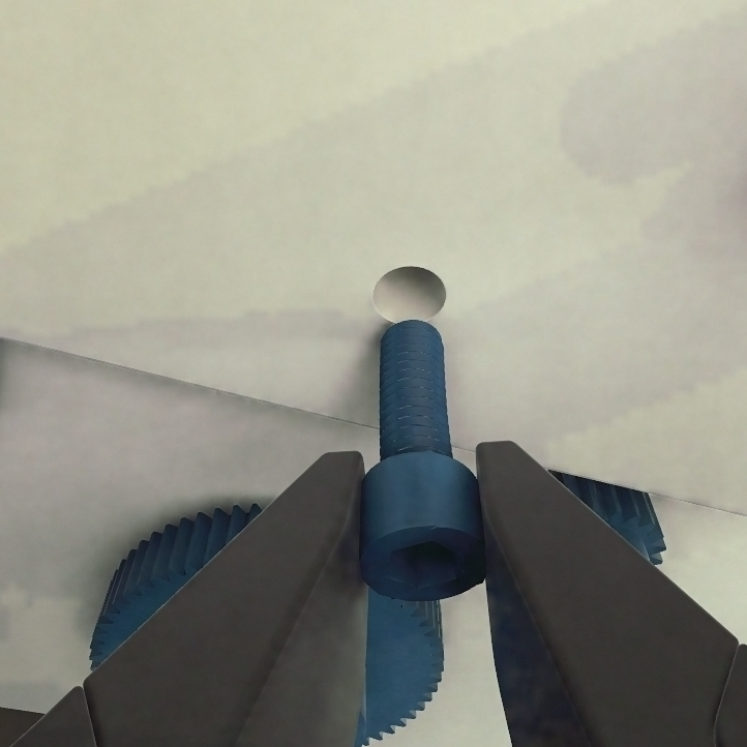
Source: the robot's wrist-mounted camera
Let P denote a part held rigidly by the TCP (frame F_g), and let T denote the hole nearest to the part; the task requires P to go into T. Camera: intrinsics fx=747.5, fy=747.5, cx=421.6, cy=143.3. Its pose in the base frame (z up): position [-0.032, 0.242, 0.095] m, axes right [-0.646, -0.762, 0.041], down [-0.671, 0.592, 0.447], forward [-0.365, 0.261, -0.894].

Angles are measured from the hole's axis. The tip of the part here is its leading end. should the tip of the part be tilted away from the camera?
yes

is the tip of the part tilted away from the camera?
no

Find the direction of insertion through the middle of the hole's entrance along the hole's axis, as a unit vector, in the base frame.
[0.00, 0.00, -1.00]

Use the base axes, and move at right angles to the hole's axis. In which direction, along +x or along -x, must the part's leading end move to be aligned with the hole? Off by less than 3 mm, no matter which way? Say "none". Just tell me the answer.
+x

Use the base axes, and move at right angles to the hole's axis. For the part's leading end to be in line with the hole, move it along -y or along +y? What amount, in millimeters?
-y, 3.4 mm

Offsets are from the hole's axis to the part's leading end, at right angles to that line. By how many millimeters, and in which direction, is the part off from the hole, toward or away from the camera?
5.5 mm away from the camera

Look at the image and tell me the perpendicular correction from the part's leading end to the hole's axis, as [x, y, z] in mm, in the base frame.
[4.3, -3.4, 0.0]

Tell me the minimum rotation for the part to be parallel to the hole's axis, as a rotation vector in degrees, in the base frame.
[2, 4, 0]

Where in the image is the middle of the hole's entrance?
[409, 296]

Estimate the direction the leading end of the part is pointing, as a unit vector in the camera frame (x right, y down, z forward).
[-0.05, -0.51, 0.86]

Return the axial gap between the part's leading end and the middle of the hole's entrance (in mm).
2.1 mm

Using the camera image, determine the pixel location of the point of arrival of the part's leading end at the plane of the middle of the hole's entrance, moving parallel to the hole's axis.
[411, 331]
